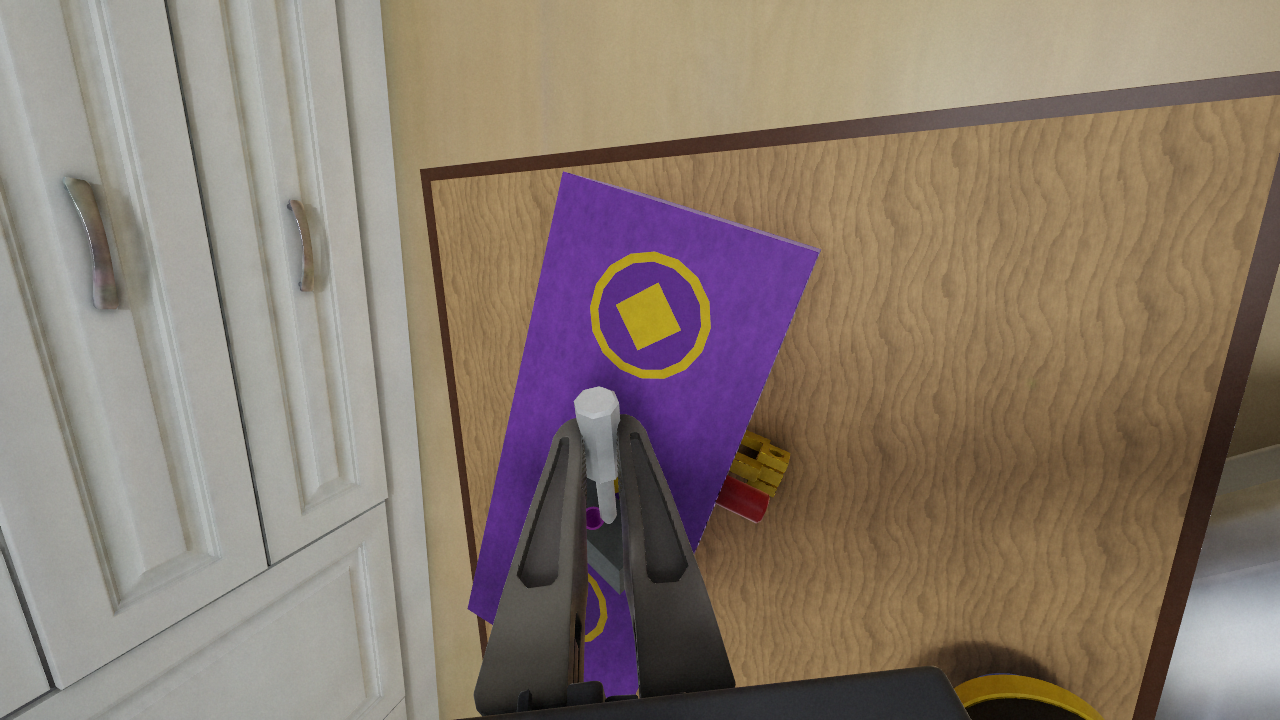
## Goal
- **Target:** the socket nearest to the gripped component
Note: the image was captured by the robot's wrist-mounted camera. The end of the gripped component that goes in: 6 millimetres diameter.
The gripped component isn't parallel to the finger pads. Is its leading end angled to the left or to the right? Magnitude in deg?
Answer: 0 deg
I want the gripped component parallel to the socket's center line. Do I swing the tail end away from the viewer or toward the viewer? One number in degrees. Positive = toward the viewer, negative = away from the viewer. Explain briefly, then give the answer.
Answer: If it were straight, the gripped component would be seen about 20° from end-on
It's seen about 31° from end-on
Its tail end leans 31 - 20 = 11° away from the viewer, so its leading end points toward the viewer
Final answer: 11
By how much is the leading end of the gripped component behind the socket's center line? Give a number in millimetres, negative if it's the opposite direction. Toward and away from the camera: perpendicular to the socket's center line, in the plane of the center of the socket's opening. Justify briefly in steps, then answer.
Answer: Leading end at (609, 520), socket at (592, 518)
Gap along the axis ≈ 13.0 mm
Pushed straight in, it lands at (609, 532)
Its miss has a component of 16.3 px toward the viewer
Scale that way ≈ 2.53 px/mm
Offset = 16.3 / 2.53 = 6.4 mm
Final answer: -6.4
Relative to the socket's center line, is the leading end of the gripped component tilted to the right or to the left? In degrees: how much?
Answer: Right, 1 deg
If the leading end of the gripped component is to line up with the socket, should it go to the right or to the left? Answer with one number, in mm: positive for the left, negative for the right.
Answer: 6.0
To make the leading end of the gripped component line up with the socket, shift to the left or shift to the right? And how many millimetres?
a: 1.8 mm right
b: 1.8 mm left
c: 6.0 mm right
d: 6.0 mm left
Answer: d
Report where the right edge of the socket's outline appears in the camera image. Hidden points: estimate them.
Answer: (602, 516)
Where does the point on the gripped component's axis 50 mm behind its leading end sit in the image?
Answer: (599, 430)
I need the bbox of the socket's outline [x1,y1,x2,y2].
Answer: [583, 508, 602, 527]
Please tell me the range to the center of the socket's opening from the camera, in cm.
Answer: 19.9 cm
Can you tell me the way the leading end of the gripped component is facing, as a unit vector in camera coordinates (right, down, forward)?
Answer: [0.02, 0.76, 0.65]
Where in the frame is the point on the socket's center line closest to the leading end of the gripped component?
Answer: (591, 505)
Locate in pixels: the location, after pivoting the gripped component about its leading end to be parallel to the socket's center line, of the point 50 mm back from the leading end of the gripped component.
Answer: (604, 458)
